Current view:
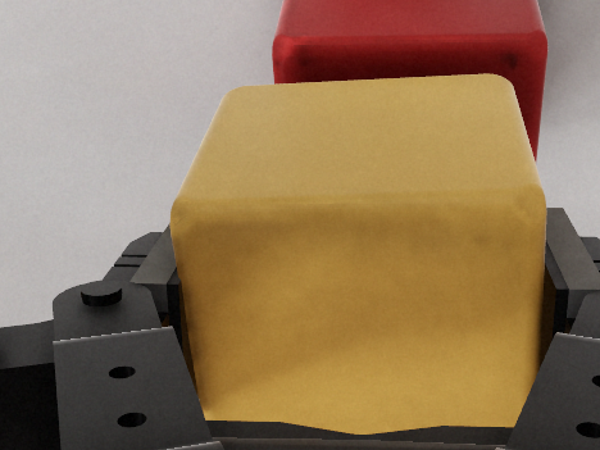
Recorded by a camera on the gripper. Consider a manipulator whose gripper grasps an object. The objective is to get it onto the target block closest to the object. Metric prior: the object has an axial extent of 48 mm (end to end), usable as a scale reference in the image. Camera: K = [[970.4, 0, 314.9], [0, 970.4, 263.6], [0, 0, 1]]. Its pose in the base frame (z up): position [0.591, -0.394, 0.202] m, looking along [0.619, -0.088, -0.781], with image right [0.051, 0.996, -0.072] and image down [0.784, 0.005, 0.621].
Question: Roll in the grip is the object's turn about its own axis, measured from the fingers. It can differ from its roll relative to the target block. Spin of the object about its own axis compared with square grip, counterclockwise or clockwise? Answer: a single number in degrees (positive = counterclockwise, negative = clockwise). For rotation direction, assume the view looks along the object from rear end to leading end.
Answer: 3

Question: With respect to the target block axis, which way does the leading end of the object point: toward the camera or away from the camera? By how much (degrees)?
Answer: Away, 9 degrees
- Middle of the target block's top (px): (407, 159)

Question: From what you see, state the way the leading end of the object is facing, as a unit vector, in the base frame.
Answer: [0.15, 0.00, -0.99]

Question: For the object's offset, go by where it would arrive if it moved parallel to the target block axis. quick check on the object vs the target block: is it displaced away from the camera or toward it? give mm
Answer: away from the camera, 1.8 mm

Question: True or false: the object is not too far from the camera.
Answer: False
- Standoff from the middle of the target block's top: 12.3 mm

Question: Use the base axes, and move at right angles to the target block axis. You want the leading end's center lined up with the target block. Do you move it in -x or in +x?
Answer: -x
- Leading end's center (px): (372, 205)
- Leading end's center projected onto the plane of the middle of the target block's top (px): (374, 167)

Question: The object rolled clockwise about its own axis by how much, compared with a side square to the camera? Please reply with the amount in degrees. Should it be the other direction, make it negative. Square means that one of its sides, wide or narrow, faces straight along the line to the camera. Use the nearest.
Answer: -6
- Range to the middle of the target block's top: 18.2 cm

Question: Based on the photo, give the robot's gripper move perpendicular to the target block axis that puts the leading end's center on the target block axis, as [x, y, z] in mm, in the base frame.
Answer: [-1.7, 6.2, 0.0]
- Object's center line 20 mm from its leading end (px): (368, 260)

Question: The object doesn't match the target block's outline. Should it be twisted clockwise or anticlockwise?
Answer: clockwise

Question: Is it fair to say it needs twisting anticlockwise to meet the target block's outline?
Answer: No

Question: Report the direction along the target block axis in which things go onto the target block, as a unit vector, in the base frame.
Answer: [0.00, 0.00, -1.00]
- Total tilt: 9 degrees
